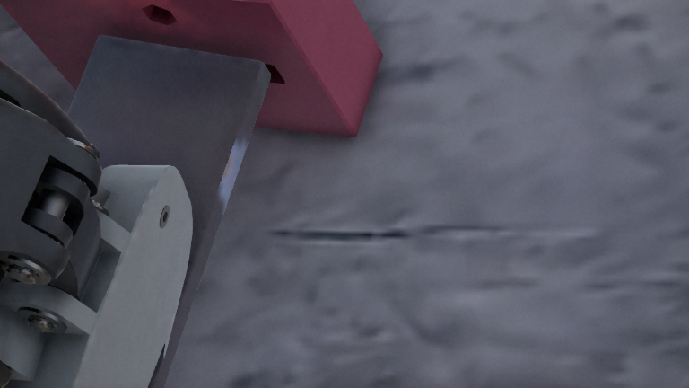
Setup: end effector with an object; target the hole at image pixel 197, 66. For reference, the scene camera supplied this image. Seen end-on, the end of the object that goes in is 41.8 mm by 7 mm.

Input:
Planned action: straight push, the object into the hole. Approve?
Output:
No. Twist the object 5 deg counterclockwise, as seen from its rear end. Move the object 3.8 mm right and 11.6 mm away from the camera. Then slide it straight in.
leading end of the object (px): (185, 51)
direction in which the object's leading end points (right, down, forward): [0.29, -0.88, 0.37]
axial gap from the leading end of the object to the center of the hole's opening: 3.0 mm
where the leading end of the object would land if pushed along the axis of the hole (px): (189, 40)
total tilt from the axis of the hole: 1 deg
